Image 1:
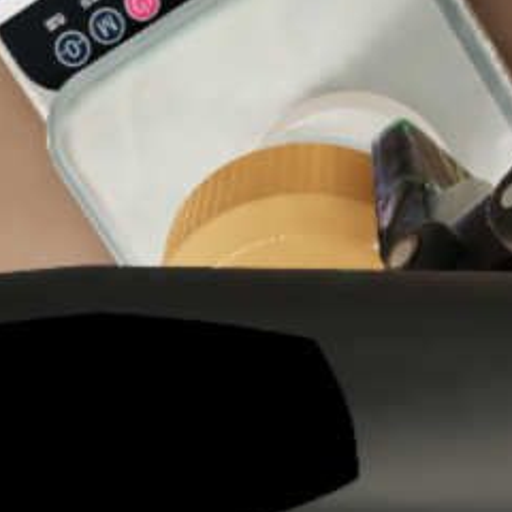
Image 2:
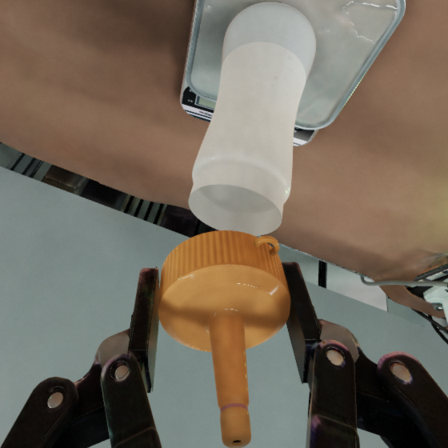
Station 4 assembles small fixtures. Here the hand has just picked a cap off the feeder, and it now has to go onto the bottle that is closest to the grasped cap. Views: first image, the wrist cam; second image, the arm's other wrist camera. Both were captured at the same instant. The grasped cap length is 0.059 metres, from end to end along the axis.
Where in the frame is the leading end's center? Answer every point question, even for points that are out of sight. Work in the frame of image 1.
(312, 274)

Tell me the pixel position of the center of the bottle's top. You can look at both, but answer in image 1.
(328, 243)

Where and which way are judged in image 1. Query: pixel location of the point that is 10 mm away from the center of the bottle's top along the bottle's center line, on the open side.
(326, 248)

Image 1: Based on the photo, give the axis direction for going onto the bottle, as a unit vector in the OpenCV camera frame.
[0.01, -0.17, 0.99]

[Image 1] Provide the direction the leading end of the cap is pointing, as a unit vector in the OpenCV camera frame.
[-0.03, -0.57, 0.82]

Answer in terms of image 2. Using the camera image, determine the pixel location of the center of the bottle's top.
(238, 190)

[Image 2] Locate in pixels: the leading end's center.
(221, 275)

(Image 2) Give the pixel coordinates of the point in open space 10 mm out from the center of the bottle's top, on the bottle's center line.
(234, 206)

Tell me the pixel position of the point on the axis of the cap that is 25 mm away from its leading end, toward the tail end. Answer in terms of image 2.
(226, 330)

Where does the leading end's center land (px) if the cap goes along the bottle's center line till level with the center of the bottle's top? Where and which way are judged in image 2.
(240, 190)

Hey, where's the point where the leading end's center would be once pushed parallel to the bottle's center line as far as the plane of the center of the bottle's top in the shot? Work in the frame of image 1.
(326, 247)

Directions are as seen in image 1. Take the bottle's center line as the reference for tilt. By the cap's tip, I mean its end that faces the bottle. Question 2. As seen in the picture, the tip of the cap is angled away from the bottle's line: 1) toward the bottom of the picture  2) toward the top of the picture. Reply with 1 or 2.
2

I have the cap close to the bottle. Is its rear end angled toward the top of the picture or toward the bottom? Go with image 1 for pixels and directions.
Bottom

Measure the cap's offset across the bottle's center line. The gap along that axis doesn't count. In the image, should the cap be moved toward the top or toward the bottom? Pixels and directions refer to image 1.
Top

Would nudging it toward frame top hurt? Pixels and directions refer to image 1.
No
